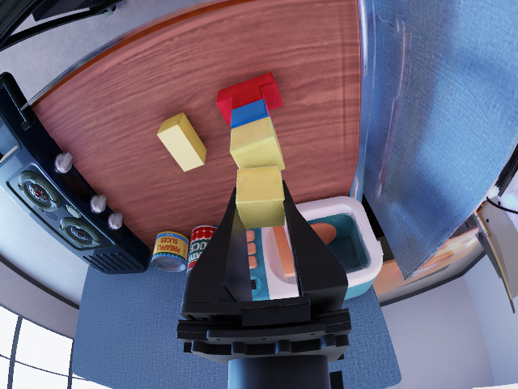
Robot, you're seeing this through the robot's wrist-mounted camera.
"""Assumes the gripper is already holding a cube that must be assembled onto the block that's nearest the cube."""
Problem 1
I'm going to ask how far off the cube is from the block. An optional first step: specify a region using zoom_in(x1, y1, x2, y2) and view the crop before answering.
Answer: zoom_in(200, 100, 340, 240)
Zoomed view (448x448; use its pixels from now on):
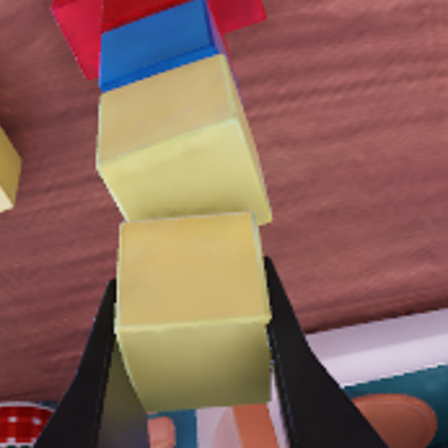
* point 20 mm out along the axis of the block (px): [195, 259]
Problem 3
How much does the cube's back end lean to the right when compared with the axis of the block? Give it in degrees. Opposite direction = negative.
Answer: -2
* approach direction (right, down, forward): [-0.07, -0.73, 0.68]
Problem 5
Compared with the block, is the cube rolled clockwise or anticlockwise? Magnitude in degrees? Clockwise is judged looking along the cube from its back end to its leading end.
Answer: 14° clockwise
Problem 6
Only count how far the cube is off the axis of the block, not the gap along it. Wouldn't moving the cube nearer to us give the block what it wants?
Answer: Yes
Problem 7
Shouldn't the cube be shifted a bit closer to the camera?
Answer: Yes
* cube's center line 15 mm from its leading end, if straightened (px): [198, 312]
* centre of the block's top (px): [188, 194]
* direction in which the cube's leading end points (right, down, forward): [-0.03, -0.76, 0.65]
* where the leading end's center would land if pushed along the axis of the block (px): [192, 252]
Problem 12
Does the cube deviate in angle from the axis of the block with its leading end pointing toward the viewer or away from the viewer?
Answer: toward
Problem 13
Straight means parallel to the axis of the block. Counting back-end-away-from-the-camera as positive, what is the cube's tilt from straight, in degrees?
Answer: 2 degrees
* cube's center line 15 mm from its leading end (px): [196, 314]
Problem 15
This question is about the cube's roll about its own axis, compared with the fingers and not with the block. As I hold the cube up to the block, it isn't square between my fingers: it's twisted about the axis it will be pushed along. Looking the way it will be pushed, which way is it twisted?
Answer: Clockwise
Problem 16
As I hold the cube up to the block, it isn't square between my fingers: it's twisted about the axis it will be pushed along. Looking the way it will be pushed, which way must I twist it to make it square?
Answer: Counterclockwise
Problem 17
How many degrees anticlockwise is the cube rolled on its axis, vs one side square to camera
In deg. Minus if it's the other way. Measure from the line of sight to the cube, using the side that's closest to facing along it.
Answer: 3
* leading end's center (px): [193, 262]
